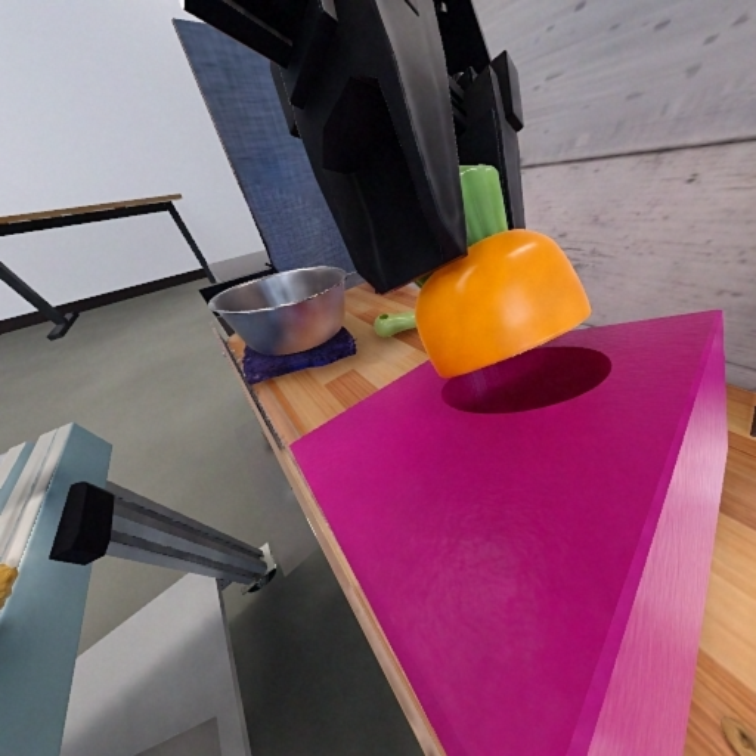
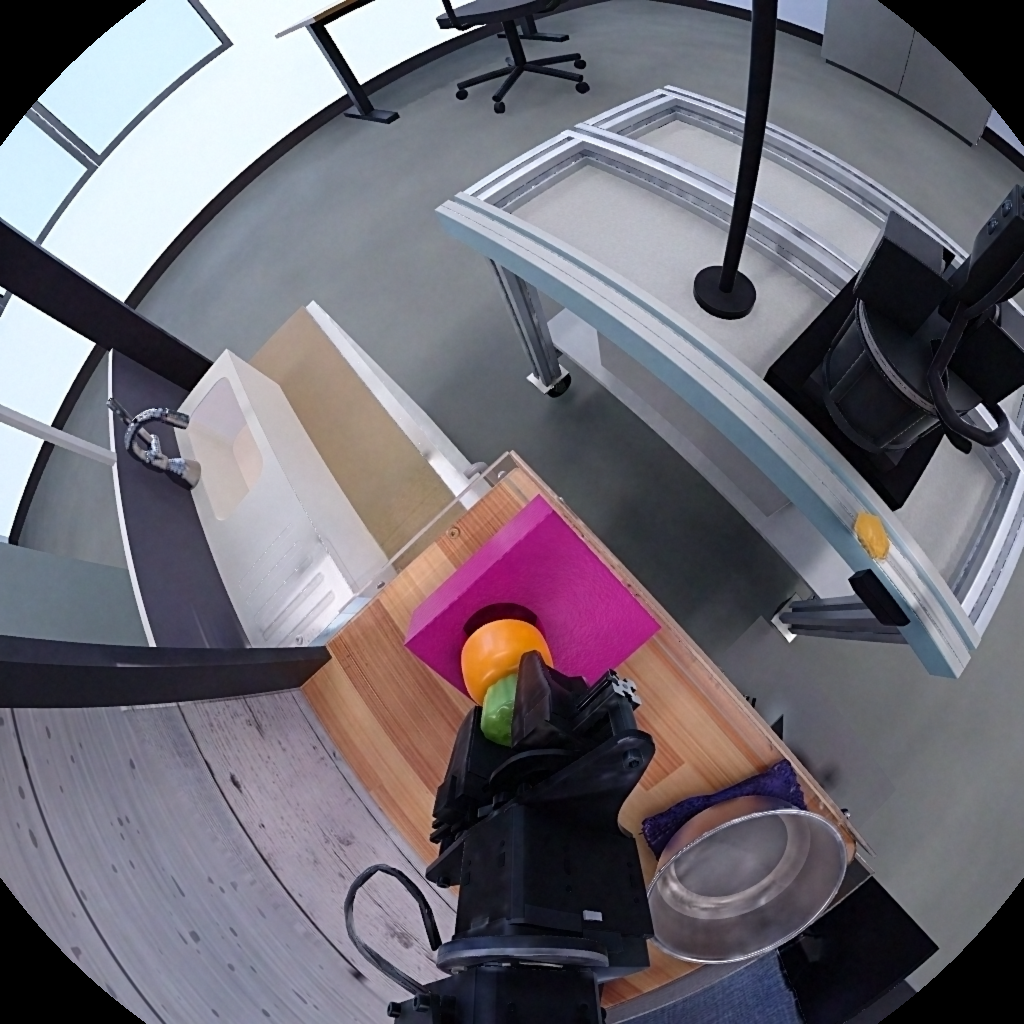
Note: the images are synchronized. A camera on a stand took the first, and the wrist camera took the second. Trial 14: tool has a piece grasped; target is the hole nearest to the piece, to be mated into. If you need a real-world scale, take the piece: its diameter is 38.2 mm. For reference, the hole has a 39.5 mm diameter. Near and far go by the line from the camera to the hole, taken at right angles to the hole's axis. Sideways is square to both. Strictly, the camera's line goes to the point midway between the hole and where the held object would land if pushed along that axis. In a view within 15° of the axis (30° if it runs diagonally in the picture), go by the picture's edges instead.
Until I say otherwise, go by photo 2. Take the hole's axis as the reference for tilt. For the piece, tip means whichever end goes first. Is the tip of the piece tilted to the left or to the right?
The tip is tilted to the left.
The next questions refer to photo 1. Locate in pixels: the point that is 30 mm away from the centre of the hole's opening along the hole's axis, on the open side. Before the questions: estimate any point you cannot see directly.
(480, 266)
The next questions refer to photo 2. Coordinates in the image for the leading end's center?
(502, 650)
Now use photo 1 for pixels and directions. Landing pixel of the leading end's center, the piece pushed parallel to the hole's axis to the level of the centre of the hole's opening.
(512, 373)
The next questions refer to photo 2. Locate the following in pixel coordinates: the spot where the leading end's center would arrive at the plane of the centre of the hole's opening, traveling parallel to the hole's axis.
(501, 642)
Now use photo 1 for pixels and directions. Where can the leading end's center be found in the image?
(505, 350)
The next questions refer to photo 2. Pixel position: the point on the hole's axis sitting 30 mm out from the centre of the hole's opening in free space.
(508, 677)
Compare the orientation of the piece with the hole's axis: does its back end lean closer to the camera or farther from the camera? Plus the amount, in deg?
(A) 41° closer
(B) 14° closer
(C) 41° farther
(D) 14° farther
D
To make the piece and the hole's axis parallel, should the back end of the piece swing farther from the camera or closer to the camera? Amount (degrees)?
Closer, 14°
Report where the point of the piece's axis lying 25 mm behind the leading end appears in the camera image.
(514, 692)
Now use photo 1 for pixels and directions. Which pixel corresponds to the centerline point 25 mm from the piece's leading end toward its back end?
(464, 268)
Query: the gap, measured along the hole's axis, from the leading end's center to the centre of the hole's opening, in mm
7.3 mm
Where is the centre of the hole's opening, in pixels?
(511, 375)
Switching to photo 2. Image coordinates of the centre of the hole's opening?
(502, 641)
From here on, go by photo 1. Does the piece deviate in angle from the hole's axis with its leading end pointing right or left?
Right
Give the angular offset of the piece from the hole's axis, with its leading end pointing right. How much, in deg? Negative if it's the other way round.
9
